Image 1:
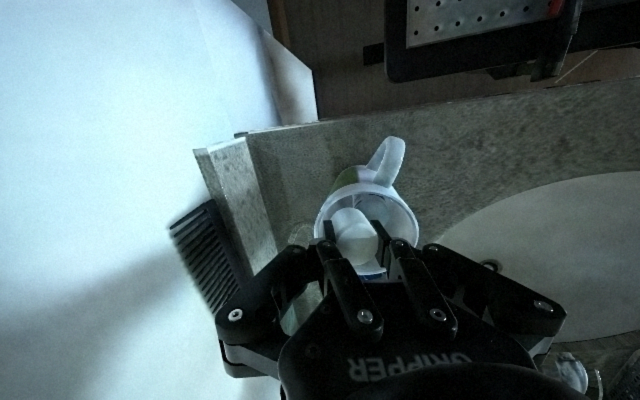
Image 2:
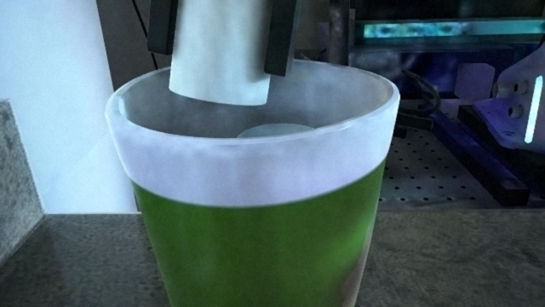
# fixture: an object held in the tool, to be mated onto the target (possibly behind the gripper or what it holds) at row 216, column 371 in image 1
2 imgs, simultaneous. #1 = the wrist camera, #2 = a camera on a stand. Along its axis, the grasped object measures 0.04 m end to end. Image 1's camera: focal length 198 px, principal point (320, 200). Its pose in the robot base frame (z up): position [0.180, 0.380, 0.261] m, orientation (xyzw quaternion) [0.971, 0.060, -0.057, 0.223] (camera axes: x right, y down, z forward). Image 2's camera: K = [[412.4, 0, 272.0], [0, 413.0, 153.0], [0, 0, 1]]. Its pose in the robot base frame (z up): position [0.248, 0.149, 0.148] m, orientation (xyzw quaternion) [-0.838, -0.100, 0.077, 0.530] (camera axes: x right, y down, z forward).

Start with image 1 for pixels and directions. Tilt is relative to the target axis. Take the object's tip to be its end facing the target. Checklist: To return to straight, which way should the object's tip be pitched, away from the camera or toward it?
The tip should be pitched 10° toward the camera.

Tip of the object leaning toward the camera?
No

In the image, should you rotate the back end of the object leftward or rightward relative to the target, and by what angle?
Leftward, 11°

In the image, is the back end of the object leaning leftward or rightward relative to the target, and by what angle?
Rightward, 11°
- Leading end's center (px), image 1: (347, 225)
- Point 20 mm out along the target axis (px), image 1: (373, 227)
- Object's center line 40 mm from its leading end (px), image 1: (356, 245)
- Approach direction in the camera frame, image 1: [0.14, -0.43, 0.89]
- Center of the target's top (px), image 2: (281, 138)
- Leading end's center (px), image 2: (218, 95)
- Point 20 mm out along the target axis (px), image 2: (280, 85)
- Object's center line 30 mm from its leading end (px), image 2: (230, 7)
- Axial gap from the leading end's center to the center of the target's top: 17 mm
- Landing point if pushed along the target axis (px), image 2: (222, 137)
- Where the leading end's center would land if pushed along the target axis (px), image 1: (348, 216)

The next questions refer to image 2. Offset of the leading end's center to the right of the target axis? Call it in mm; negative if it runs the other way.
-22

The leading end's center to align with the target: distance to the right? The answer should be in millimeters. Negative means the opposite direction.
+22

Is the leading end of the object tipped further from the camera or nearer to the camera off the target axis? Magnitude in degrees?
Nearer, 9°
